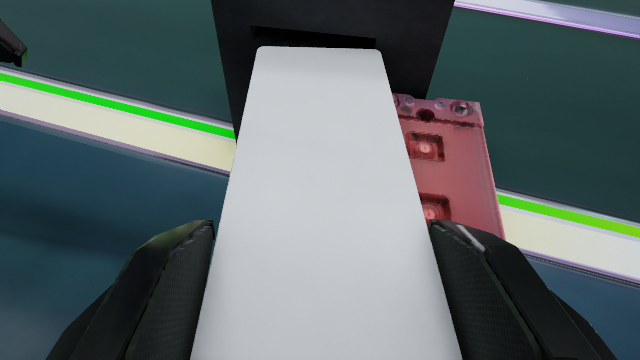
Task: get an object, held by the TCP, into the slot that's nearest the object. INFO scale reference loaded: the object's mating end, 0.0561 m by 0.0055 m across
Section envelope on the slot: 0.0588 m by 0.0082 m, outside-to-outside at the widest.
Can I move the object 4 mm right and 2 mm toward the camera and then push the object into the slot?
No. That move goes the wrong way. Swing the object's rear end 7° left and 8° away from the camera, pivoting on its leading end. Move the object 4 mm left and 2 mm toward the camera. Then slide it straight in.
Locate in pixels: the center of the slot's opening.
(312, 39)
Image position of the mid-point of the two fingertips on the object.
(323, 230)
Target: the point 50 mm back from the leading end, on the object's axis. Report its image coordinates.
(320, 114)
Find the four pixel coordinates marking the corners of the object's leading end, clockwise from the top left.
(259, 45), (378, 48), (376, 59), (260, 55)
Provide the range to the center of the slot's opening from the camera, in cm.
19.8 cm
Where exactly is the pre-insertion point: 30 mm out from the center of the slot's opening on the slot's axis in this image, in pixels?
(302, 78)
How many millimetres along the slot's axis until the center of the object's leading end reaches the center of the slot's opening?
6 mm
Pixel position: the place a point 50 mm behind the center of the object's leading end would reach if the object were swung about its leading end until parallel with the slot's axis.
(301, 125)
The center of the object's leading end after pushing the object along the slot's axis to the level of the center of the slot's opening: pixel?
(320, 45)
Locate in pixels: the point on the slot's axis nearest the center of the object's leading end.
(310, 46)
